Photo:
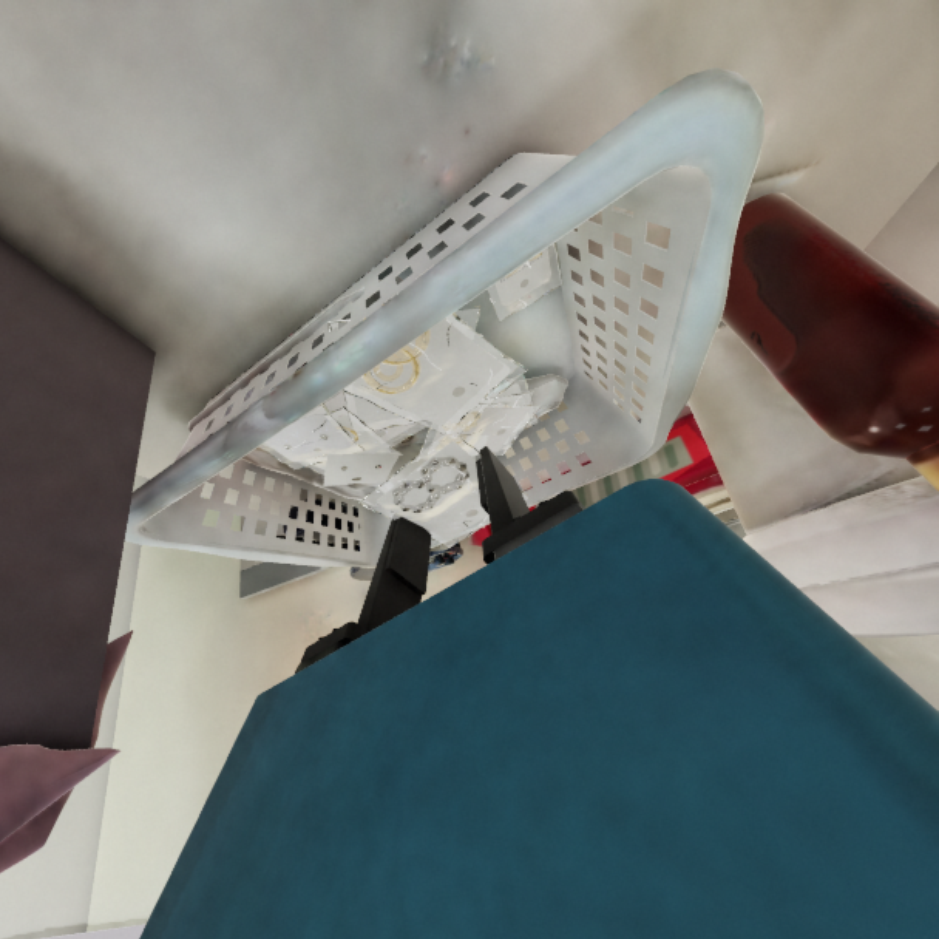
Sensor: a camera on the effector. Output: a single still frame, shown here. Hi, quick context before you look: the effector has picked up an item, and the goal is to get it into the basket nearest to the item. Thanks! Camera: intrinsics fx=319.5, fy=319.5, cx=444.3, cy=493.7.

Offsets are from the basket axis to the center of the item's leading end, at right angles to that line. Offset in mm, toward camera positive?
9.5 mm

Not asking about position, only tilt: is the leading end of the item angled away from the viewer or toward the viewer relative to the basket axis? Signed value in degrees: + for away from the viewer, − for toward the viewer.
17

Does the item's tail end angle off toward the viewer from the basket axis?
yes

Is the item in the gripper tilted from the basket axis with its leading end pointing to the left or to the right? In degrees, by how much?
0 degrees

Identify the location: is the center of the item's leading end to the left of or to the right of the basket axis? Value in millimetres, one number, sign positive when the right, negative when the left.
2.5

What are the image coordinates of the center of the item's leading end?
(453, 500)

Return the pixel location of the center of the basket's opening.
(444, 486)

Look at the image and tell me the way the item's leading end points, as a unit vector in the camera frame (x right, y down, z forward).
[-0.20, -0.73, 0.65]

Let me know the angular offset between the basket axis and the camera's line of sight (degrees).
65 degrees

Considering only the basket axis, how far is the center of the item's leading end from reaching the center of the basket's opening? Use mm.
13.5 mm

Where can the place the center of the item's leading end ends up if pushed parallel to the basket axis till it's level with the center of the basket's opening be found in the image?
(446, 477)

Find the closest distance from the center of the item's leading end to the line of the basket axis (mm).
9.8 mm
